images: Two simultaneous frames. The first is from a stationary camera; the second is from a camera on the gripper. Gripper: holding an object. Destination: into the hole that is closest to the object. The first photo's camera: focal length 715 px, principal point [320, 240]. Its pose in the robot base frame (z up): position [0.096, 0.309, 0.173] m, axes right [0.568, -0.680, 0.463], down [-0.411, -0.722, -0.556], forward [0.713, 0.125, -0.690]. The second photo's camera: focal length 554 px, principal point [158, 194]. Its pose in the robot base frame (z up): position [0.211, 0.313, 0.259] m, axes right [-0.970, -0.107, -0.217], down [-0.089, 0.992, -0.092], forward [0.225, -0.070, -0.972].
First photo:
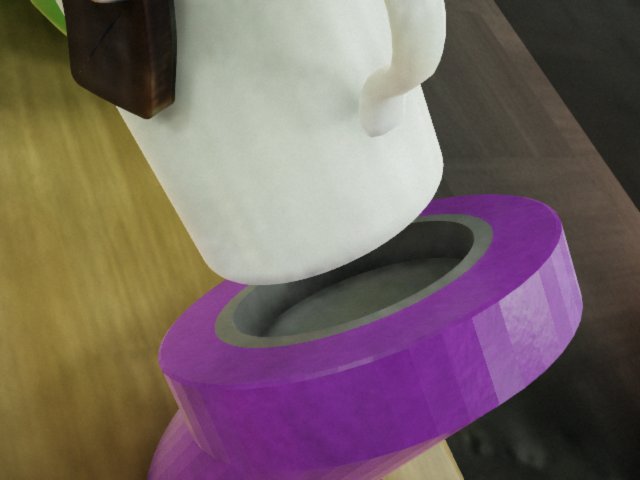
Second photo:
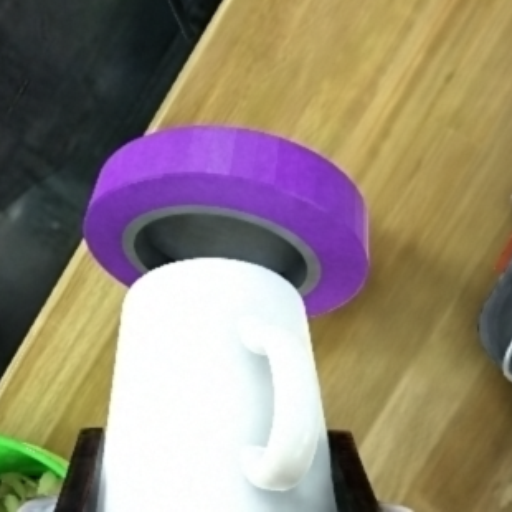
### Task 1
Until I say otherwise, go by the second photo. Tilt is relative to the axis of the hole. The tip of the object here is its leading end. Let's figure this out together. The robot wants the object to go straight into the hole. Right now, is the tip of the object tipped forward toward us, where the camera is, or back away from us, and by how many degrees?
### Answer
Back away from us, 6 degrees.
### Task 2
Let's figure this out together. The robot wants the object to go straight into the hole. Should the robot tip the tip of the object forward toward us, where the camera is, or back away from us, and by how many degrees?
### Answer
Forward toward us, 6 degrees.
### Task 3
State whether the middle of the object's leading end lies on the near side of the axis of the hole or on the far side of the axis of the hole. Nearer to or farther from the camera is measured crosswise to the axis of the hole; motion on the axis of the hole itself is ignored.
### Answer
Far side
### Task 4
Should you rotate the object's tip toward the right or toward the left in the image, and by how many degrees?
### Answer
Toward the right, 10°
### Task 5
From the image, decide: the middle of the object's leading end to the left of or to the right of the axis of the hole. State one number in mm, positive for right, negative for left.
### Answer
0
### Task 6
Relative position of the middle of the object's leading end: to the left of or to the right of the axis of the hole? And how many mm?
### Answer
0 mm
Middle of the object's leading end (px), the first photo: [328, 219]
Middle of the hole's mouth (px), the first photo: [350, 272]
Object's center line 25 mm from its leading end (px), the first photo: [292, 135]
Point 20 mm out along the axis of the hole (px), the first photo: [326, 204]
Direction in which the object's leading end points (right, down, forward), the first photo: [0.37, 0.82, 0.43]
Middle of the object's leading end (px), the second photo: [212, 300]
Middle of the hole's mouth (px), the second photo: [218, 262]
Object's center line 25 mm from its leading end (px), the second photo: [214, 362]
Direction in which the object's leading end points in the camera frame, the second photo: [0.04, -0.75, 0.66]
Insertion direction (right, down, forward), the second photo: [0.20, -0.80, 0.57]
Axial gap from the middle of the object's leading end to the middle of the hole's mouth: 16 mm
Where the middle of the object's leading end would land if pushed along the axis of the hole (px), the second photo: [218, 263]
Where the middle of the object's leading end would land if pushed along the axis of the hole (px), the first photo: [348, 273]
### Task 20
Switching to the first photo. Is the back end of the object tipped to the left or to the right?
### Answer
left
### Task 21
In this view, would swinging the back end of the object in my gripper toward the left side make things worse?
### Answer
Yes
